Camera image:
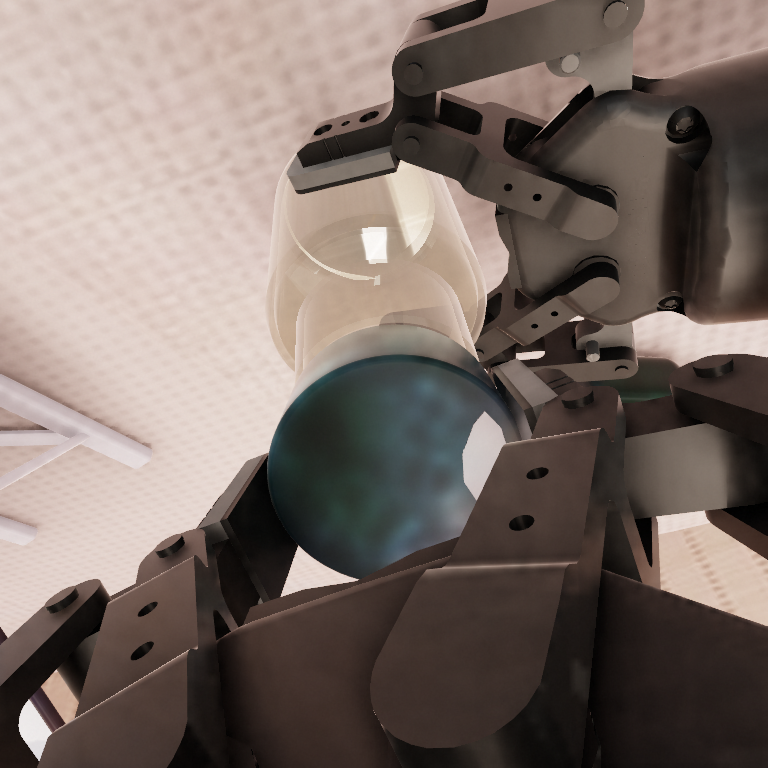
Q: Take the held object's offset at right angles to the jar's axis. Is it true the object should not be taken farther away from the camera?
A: Yes
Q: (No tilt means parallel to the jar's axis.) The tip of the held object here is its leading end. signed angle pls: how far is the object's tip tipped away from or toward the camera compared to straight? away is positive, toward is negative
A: +26°
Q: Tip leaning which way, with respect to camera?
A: Away from the camera.
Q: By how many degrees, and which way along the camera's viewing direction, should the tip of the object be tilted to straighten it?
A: 26° toward the camera
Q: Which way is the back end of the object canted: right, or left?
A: It's canted left.
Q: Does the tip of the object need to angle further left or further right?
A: Further left
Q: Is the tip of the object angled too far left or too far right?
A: Too far right
